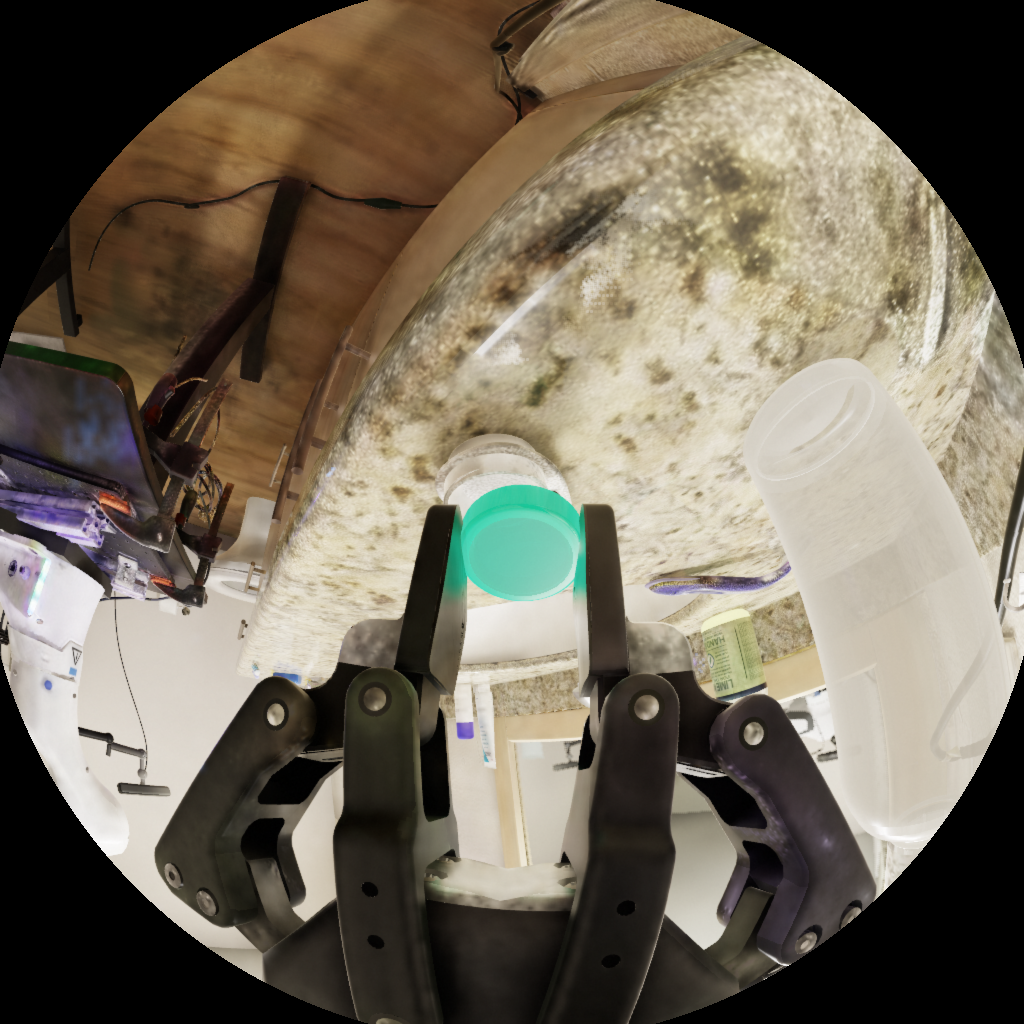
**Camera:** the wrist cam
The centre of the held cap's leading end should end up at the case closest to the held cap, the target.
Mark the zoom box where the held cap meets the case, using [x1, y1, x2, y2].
[420, 400, 650, 630]
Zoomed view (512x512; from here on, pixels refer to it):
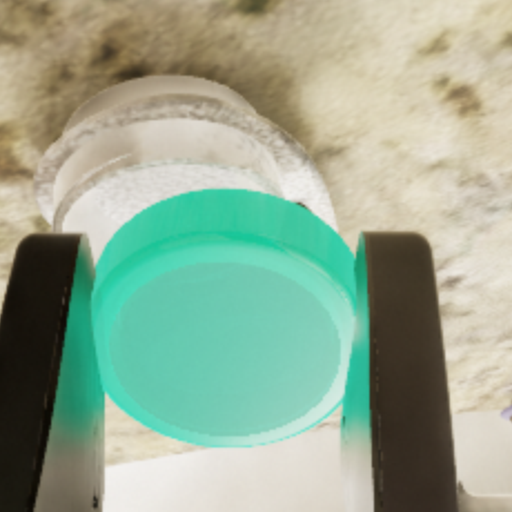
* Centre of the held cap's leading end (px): (227, 306)
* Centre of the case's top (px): (170, 230)
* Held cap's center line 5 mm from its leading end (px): (226, 335)
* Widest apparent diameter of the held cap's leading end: 274 px
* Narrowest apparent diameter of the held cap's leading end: 217 px
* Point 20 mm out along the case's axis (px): (186, 389)
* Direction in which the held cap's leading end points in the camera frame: [0.06, -0.56, 0.83]
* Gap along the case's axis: 1.02 cm
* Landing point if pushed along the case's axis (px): (217, 230)
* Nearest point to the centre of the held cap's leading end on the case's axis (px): (178, 307)
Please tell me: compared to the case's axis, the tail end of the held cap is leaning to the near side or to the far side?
Near side
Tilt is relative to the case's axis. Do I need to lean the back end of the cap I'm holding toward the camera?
No.
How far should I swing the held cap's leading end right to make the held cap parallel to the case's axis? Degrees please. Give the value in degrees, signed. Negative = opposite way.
-8
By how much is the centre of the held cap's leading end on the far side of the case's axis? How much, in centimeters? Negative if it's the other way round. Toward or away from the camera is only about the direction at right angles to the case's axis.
0.11
